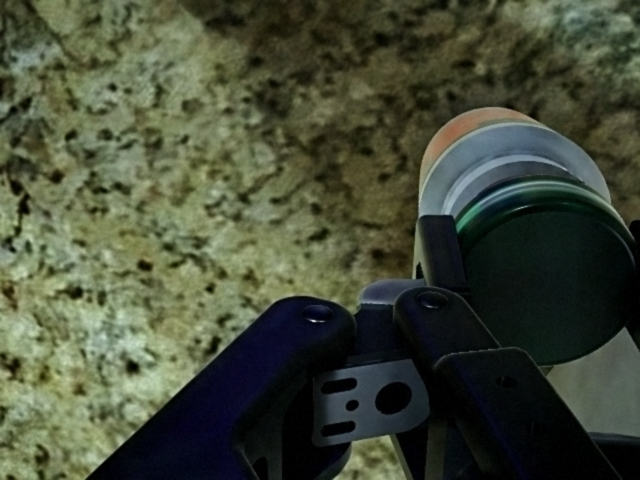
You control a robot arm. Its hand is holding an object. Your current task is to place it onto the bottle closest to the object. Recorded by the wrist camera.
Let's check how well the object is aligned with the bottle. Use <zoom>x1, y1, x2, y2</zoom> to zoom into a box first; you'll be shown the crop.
<zoom>360, 100, 640, 380</zoom>
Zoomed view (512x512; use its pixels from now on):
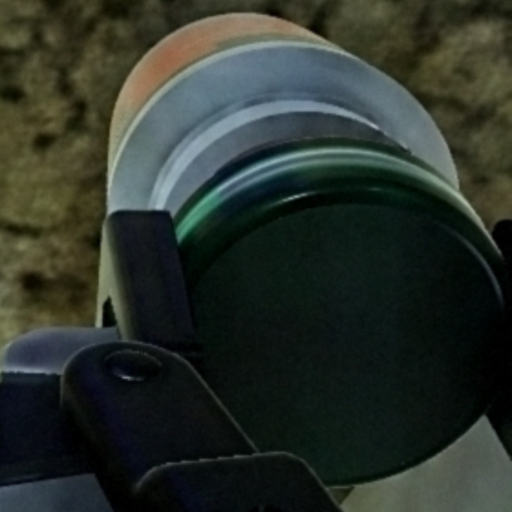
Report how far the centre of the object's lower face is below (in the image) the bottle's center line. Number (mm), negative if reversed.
0.3
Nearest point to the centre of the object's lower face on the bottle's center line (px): (318, 287)
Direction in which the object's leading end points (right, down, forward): [0.07, -0.45, 0.89]
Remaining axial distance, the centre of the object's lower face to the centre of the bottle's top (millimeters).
Unclear from nearly end-on: about 13 to 33 mm. A side view would settle it.
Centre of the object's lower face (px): (315, 289)
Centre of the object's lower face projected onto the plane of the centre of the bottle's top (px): (296, 255)
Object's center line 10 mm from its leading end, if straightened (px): (327, 311)
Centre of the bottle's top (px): (299, 253)
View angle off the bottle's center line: 15°
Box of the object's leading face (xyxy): [148, 134, 487, 428]
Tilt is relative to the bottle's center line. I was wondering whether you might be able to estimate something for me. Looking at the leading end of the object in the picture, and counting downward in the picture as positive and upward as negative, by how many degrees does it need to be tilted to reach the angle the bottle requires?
+13°
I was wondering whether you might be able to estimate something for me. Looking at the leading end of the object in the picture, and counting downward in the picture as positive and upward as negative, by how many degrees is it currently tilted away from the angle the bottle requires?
-13°
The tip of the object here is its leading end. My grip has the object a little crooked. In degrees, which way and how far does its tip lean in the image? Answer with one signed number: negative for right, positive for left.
3°
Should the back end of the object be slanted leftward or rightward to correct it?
It should be slanted leftward.
